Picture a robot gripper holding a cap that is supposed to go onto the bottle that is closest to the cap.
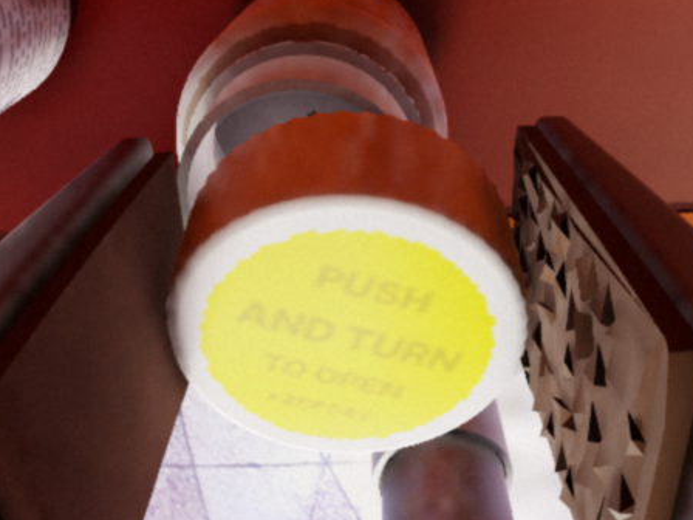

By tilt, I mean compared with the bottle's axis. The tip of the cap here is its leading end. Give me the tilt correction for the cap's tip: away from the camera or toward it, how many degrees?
Away from the camera, 11°
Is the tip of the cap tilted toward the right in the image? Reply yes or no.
no
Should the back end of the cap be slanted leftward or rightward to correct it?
It should be slanted leftward.
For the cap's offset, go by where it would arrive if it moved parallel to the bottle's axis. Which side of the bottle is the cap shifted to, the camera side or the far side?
The far side, 2.1 mm.
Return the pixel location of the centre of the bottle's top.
(297, 199)
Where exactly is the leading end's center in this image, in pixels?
(348, 255)
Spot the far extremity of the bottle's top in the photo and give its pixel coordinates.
(287, 307)
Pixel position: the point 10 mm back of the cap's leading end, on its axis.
(347, 314)
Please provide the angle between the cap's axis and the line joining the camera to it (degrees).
38
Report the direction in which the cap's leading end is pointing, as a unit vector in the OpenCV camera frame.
[-0.06, -0.64, 0.76]
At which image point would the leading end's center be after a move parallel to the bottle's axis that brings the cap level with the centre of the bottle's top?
(350, 221)
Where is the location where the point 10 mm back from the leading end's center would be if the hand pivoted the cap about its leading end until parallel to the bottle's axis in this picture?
(347, 299)
